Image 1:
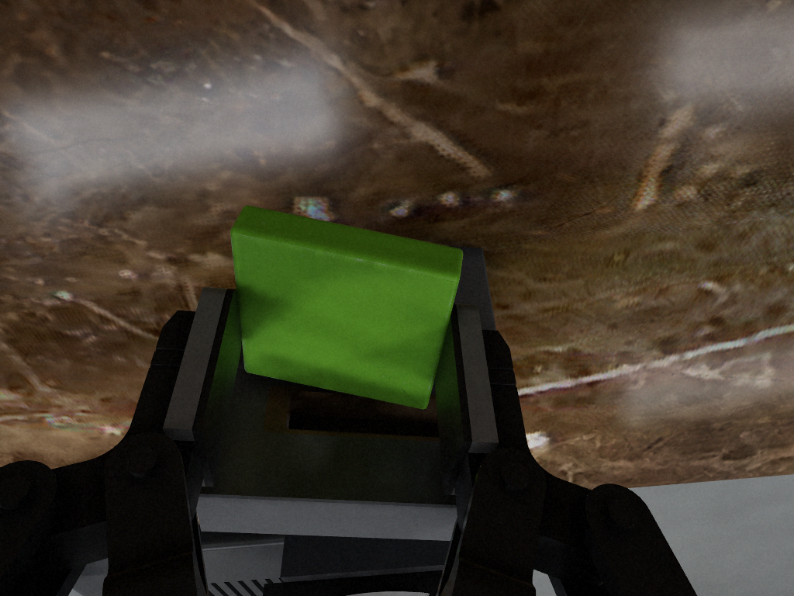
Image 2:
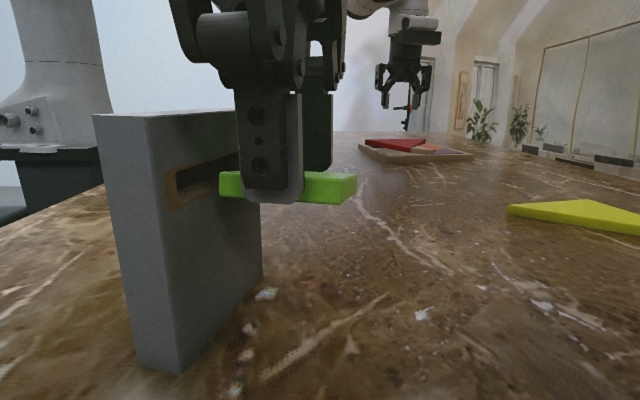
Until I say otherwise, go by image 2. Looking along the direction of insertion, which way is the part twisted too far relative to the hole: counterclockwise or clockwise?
clockwise
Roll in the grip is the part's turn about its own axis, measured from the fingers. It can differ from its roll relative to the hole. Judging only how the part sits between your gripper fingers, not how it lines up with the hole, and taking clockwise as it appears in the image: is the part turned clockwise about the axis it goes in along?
Yes
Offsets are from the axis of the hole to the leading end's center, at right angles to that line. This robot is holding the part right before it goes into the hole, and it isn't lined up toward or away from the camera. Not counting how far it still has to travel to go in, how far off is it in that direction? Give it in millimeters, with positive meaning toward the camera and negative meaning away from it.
-14 mm
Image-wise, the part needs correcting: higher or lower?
Higher
